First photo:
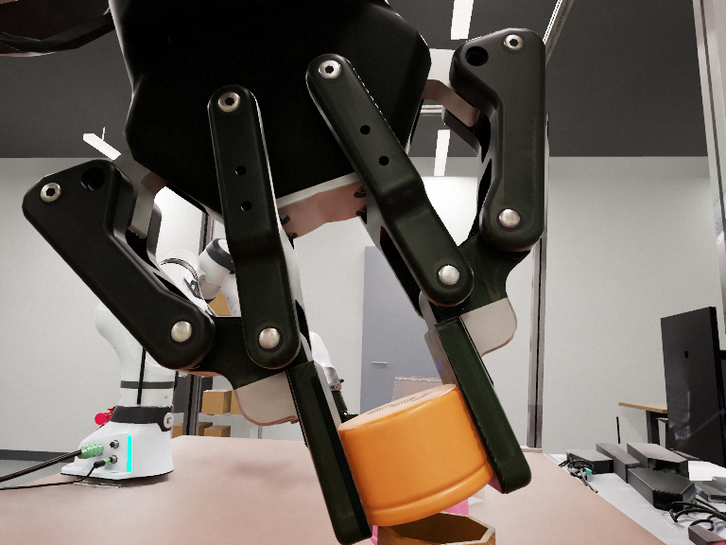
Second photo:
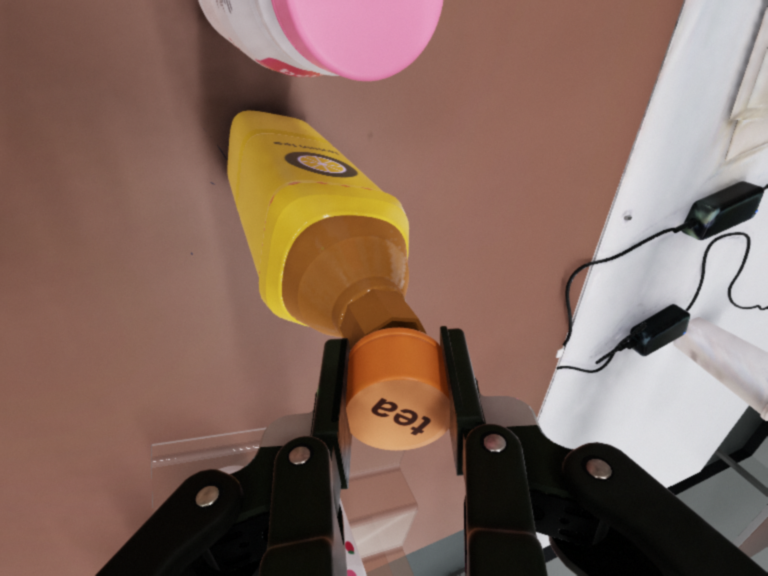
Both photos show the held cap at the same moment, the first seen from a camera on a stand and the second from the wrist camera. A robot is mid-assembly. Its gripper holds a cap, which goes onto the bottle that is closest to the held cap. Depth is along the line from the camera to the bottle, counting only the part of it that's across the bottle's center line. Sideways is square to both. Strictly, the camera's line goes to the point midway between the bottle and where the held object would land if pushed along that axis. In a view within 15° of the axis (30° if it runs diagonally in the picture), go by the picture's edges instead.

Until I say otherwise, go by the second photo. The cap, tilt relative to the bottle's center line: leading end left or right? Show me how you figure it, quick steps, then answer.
Leading end at (396, 363)
20 mm back along its center line: (398, 415)
If it were straight, that would be at (425, 410)
The difference has a component of 24.9 px left
At about 3.62 px/mm, that's 24.9 / 3.62 = 6.9 mm
Its back end leans asin(6.9 / 20) = 20° that way, so its leading end points right
=> Right
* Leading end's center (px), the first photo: (428, 495)
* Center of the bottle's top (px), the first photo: (436, 526)
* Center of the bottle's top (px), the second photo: (393, 348)
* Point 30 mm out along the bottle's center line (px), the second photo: (436, 417)
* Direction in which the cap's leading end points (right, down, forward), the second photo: [-0.01, -0.57, 0.82]
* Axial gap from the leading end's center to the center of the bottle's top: 6.4 mm
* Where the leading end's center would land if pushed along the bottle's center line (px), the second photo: (388, 350)
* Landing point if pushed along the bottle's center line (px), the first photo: (428, 526)
